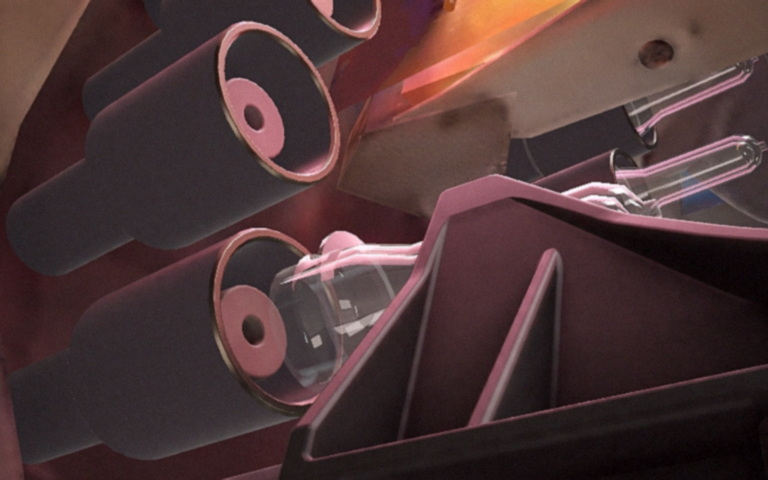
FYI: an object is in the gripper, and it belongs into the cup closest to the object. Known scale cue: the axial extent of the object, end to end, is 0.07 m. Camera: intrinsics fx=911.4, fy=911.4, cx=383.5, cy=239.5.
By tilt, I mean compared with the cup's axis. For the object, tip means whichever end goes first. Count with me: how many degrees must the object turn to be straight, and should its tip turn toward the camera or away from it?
10 degrees, away from the camera.
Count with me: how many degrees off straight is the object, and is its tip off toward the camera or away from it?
10 degrees, toward the camera.
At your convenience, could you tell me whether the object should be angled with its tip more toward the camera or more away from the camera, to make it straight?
Away
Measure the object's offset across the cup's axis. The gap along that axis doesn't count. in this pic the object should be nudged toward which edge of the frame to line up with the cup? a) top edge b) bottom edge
a
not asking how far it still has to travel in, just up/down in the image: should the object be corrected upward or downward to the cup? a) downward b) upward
b
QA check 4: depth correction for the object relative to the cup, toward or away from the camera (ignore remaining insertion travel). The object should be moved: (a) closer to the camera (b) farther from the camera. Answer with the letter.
b
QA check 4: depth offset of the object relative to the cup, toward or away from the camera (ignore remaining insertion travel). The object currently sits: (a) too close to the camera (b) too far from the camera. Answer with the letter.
a
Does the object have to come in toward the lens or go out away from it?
out
